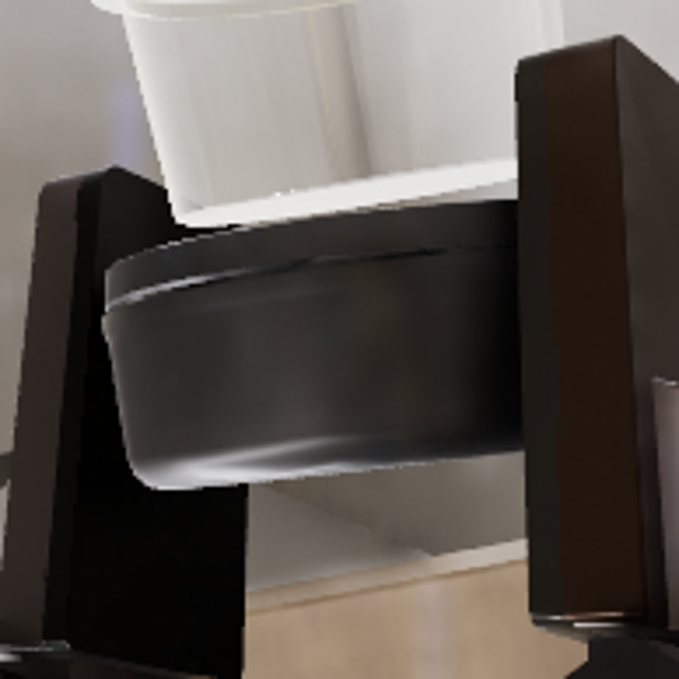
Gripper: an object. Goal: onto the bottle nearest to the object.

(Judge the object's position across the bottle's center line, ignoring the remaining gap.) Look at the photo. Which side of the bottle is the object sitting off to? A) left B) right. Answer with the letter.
A
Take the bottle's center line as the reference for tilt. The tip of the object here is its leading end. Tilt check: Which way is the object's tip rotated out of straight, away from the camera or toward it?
The tip is rotated 5° away from the camera.
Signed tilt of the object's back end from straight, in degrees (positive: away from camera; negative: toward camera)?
-5°
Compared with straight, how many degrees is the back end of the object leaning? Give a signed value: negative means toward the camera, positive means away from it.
-5°
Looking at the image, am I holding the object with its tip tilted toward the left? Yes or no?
No
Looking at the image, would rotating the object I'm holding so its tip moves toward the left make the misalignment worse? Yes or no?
No
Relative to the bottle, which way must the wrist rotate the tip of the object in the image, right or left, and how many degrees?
Left, 2 degrees
